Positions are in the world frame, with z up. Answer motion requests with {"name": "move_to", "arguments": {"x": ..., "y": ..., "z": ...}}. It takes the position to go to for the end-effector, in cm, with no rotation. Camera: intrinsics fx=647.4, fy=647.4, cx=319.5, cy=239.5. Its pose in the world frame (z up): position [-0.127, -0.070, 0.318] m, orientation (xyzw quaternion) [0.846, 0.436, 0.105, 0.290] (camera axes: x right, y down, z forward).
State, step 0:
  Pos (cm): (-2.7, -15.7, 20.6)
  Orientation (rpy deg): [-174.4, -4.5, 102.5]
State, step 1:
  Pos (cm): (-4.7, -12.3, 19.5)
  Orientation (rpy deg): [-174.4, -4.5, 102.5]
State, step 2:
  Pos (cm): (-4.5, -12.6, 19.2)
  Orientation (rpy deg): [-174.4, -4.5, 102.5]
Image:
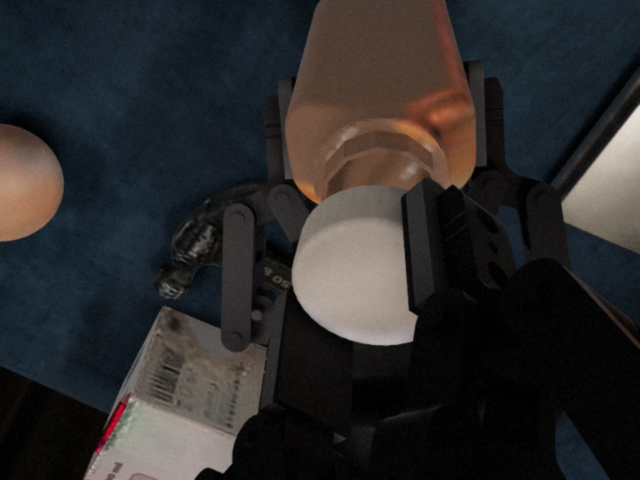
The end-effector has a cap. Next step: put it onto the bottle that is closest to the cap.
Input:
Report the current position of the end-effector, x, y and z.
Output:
(-4.5, -12.6, 19.2)

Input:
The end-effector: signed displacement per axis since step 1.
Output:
(0.2, -0.3, -0.3)
